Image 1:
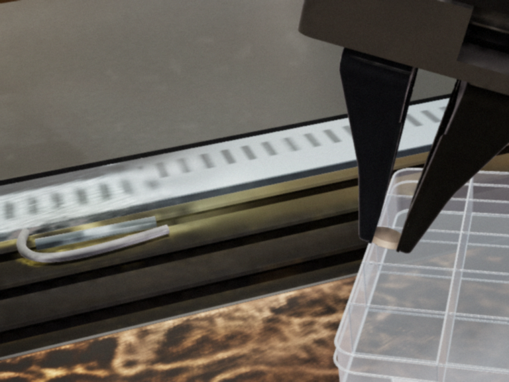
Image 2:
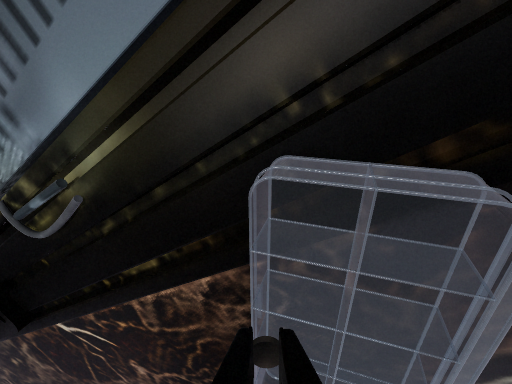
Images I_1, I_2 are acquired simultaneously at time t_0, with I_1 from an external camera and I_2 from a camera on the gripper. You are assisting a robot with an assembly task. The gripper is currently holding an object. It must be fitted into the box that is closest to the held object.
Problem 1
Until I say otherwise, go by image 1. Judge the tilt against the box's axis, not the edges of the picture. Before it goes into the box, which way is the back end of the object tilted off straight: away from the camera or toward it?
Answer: The back end is tilted 7° away from the camera.
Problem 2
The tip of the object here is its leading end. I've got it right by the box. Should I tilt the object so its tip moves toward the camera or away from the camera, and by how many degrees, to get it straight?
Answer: Tip away from the camera, 7°
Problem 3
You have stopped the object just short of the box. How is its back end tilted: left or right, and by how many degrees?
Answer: Right, 16°
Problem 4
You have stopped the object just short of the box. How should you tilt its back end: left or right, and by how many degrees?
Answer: Left, 16°
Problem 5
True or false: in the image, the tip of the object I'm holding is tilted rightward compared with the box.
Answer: False
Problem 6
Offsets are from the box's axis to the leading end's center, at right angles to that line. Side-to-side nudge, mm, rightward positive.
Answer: 9.7 mm
